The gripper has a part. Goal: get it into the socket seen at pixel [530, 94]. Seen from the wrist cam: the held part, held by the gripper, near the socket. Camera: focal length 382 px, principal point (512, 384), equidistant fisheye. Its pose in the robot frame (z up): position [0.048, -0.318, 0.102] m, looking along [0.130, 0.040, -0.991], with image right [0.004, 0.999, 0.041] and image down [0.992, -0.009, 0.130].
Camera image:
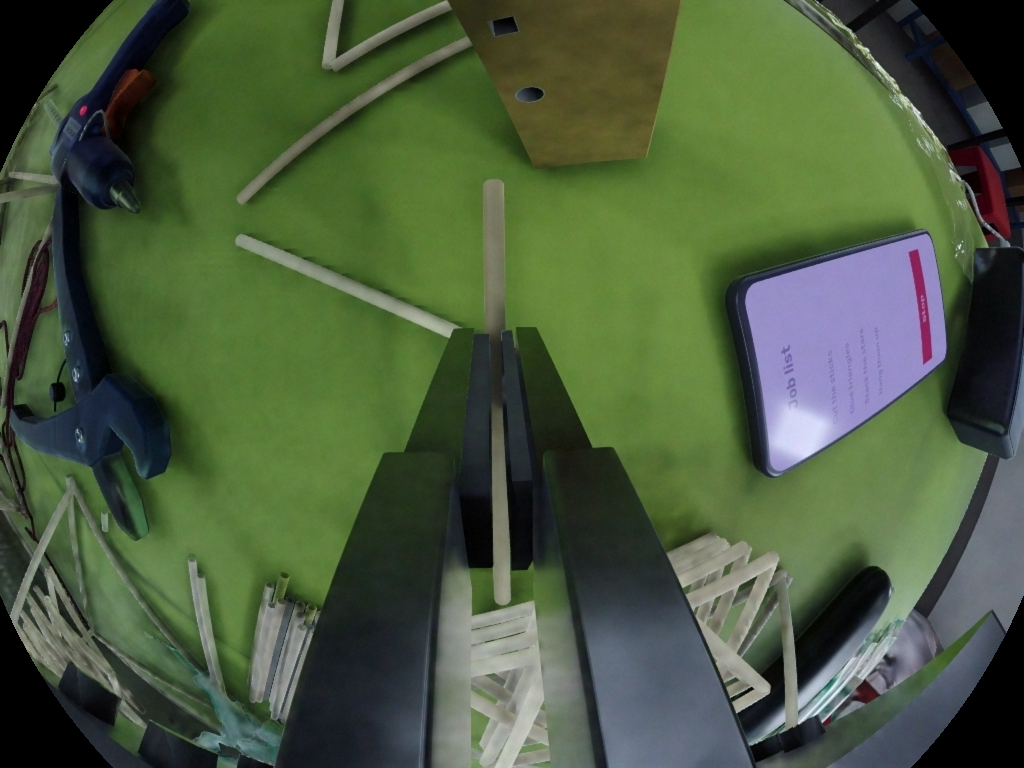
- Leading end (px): (493, 181)
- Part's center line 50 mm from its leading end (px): (497, 422)
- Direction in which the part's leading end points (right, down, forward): [-0.01, -0.98, -0.19]
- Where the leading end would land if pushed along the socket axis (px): (486, 109)
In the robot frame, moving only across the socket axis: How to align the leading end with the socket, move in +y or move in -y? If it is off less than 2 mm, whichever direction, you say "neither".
+y
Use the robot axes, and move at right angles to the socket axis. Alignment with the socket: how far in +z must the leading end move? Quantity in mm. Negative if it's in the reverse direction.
4.9
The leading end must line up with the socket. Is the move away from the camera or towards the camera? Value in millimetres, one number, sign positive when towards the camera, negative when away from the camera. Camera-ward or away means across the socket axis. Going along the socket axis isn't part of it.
4.0
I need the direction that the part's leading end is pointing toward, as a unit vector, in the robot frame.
[-1.00, -0.01, 0.06]
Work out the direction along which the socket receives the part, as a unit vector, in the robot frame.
[-1.00, -0.09, 0.00]
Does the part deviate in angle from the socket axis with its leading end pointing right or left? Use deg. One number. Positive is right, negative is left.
5
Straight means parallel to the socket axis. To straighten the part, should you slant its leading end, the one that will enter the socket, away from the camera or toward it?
away
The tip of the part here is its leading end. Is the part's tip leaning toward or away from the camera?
It's leaning toward the camera.
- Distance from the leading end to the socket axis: 10.3 mm
